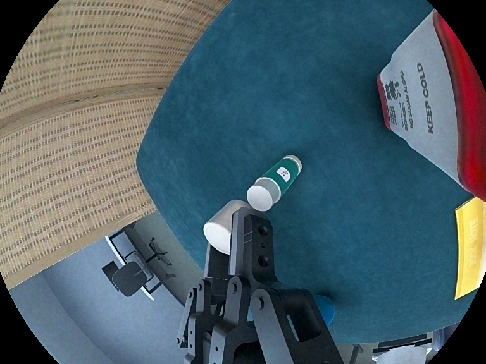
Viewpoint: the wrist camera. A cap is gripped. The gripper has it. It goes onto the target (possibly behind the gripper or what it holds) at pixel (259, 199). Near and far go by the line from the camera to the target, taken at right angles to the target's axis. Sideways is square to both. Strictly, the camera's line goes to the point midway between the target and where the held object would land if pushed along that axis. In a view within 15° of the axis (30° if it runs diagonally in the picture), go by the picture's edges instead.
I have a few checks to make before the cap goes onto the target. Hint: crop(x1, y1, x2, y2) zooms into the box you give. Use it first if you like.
crop(200, 160, 300, 260)
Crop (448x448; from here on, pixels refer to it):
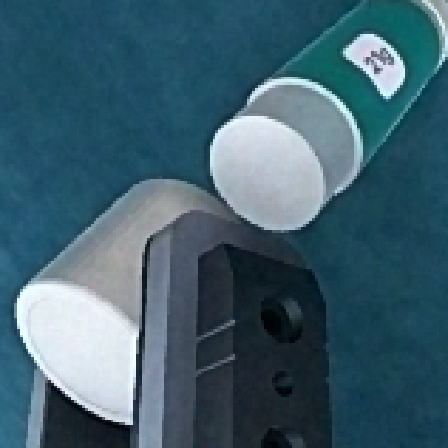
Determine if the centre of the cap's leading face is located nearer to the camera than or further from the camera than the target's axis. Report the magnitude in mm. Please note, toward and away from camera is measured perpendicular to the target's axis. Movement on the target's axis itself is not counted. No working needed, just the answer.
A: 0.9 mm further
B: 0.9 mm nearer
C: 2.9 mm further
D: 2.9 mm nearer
C
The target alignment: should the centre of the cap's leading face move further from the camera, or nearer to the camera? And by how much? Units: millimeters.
Nearer, 2.9 mm
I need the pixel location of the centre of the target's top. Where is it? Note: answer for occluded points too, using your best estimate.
[264, 175]
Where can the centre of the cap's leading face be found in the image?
[187, 248]
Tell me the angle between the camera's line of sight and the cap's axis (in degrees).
49°
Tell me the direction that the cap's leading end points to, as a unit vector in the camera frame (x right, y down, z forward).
[0.50, -0.44, 0.75]
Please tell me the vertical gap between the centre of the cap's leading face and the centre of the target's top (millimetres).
21.4 mm
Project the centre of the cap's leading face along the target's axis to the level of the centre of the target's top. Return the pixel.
[254, 183]
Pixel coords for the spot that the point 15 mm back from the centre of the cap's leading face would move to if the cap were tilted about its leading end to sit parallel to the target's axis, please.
[130, 303]
